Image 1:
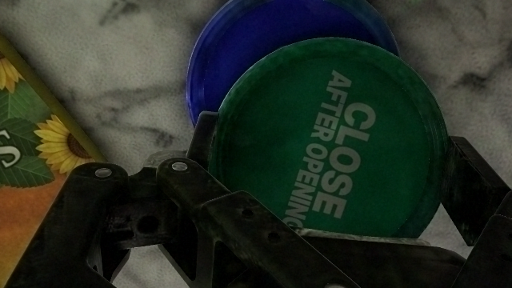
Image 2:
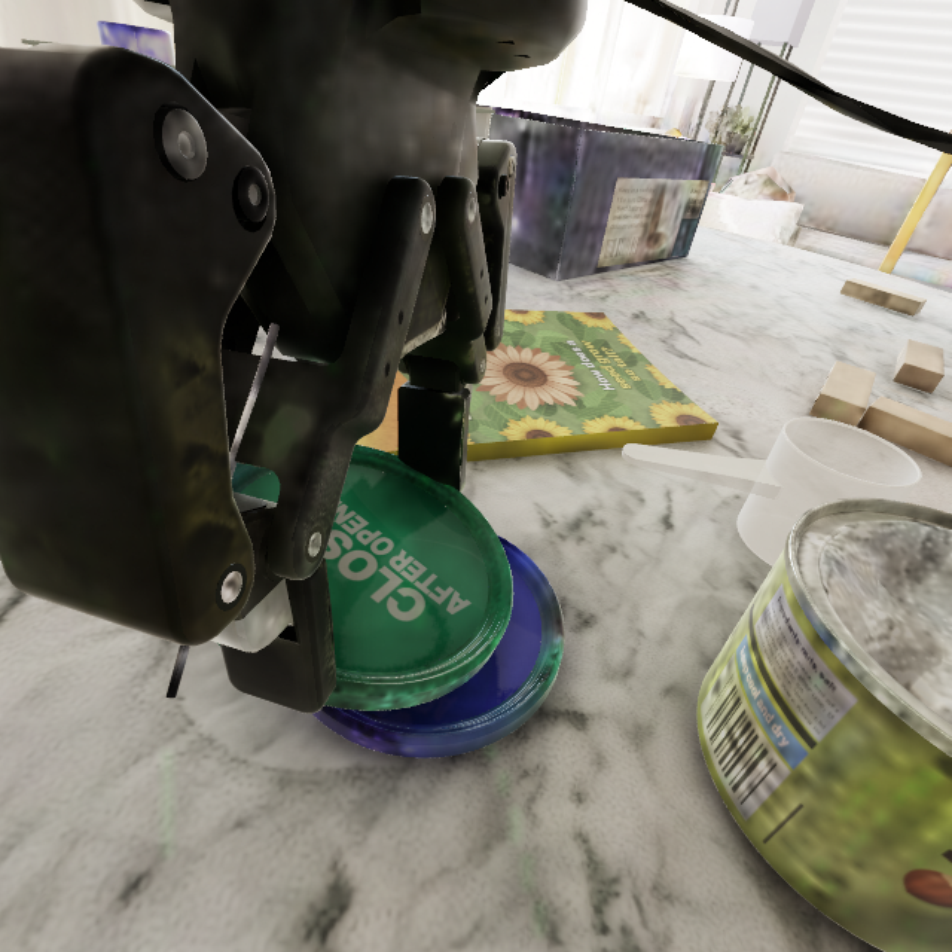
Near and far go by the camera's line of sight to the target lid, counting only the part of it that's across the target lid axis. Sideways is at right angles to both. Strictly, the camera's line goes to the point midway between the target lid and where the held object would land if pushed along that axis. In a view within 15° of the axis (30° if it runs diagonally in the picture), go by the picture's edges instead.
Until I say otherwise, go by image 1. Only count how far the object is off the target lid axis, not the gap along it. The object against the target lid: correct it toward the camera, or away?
toward the camera
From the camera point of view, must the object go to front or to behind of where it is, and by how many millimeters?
To front, 20.2 mm
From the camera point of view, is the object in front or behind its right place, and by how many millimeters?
Behind, 20.2 mm
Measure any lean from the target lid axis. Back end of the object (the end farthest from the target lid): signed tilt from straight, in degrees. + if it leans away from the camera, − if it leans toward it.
-15°
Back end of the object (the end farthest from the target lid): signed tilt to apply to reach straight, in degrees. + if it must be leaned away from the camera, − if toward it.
15°
